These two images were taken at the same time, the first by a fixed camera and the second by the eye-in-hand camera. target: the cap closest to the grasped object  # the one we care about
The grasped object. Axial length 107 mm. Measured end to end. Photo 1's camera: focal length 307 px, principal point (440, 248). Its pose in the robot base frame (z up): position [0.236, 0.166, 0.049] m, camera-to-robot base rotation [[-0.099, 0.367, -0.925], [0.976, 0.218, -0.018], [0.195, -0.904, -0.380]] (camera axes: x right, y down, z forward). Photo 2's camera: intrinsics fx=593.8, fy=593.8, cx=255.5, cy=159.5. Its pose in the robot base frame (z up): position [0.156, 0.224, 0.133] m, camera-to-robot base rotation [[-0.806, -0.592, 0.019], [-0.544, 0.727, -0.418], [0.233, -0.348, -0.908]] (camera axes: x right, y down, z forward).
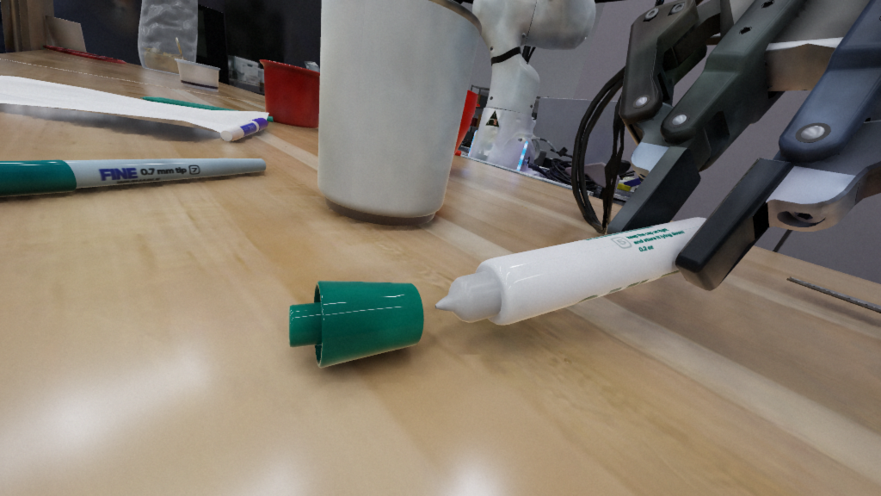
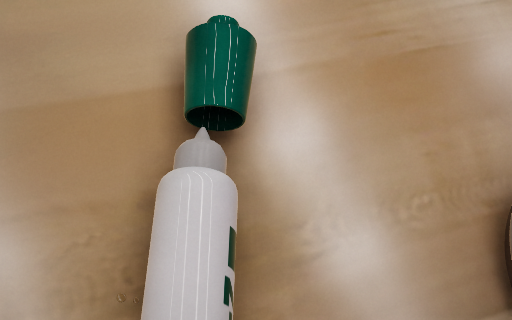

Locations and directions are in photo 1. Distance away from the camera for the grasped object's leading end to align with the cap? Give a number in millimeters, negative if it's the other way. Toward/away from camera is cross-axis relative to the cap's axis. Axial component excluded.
4.6
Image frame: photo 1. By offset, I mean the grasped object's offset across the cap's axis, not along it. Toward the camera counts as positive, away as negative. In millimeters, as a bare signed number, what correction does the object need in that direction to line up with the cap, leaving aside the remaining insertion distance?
-4.6
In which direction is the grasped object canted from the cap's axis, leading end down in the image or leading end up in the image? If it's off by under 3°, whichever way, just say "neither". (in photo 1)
Down
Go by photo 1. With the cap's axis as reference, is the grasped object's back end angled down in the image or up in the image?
Up
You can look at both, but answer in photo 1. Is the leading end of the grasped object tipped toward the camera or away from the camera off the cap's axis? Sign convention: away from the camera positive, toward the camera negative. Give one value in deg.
7
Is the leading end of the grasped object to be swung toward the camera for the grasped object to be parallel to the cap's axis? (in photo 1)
Yes
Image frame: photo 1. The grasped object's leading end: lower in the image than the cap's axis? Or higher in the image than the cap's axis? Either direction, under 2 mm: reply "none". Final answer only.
none
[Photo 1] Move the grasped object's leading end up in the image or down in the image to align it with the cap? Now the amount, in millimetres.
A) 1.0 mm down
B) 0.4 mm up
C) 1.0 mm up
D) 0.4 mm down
A
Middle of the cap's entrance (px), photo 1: (411, 313)
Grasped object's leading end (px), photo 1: (435, 306)
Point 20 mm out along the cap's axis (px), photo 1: (478, 306)
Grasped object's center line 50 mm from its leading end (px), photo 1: (586, 268)
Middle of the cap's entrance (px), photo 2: (214, 118)
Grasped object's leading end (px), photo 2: (203, 128)
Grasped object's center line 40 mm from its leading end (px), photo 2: (189, 294)
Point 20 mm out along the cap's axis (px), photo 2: (208, 197)
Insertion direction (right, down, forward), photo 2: [0.05, -0.93, 0.37]
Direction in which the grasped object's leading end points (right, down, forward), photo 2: [0.02, -0.85, 0.53]
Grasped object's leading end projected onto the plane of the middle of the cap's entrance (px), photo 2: (204, 110)
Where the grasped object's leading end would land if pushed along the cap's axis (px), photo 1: (418, 308)
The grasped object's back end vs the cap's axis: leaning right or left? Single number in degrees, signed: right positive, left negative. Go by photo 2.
1
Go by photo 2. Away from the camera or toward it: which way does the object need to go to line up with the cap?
away
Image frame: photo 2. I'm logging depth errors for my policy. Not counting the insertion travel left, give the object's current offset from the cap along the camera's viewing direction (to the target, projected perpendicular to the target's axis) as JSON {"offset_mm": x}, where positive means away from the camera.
{"offset_mm": -3.9}
